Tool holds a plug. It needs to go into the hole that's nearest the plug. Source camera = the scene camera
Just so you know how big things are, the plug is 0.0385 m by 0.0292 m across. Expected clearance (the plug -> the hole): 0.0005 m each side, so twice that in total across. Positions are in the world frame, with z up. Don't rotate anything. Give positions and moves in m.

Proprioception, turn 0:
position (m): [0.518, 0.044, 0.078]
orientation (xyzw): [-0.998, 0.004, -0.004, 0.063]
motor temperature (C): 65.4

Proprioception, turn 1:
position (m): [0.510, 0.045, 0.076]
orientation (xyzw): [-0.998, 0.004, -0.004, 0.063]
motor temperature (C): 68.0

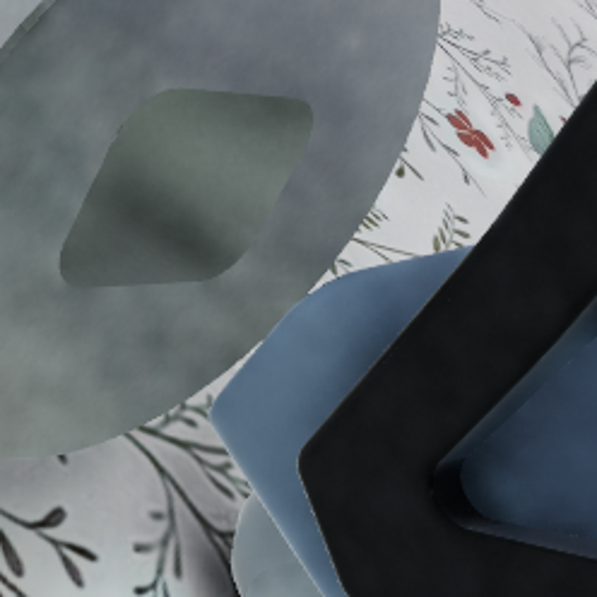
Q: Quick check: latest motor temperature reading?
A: 68.0 C

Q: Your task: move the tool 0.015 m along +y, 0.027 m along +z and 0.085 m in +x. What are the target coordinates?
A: [0.595, 0.060, 0.103]
